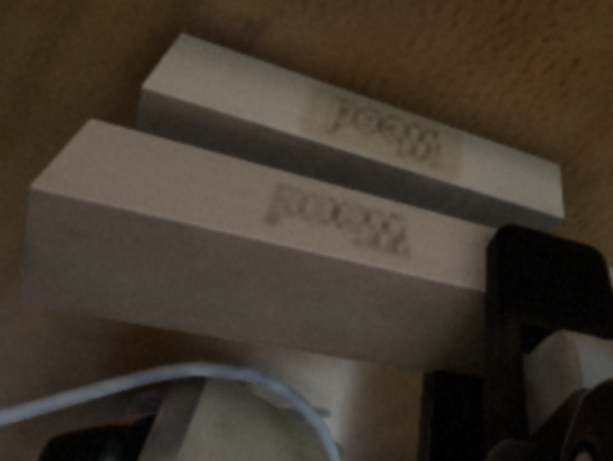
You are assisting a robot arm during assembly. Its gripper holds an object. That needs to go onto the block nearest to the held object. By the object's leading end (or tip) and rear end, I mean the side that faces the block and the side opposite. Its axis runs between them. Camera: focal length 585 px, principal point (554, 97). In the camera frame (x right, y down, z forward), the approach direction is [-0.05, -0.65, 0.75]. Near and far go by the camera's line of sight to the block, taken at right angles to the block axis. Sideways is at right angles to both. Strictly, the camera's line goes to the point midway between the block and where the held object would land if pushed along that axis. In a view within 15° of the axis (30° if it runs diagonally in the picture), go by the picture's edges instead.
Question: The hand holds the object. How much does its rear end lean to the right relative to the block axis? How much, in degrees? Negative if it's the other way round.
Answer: 1.2

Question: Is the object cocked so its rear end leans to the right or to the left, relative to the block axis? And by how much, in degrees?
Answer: 1.2° right

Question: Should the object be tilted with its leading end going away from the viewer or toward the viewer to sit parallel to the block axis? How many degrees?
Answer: 7.9° toward

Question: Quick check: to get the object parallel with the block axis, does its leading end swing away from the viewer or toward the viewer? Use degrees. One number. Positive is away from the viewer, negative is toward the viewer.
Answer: -7.9

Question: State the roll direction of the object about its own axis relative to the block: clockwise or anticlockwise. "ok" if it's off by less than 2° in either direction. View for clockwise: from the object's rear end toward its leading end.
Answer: ok

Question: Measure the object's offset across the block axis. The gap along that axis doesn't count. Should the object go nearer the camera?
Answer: Yes

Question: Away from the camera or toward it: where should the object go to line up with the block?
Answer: Toward it

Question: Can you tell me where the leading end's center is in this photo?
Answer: (329, 235)

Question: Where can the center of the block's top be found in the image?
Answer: (358, 201)

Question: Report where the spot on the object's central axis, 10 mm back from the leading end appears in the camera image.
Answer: (317, 282)

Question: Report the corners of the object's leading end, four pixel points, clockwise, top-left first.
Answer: (90, 116), (548, 242), (494, 318), (73, 228)

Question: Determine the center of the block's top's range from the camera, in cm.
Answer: 11.6 cm

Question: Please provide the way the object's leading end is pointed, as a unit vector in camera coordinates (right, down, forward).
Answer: [-0.12, -0.56, 0.82]

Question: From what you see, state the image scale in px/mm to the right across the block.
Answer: 5.6

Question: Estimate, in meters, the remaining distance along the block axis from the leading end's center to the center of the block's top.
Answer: 0.0074 m

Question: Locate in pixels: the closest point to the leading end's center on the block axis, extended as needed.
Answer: (350, 234)

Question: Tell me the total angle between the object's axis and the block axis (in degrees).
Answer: 8.0
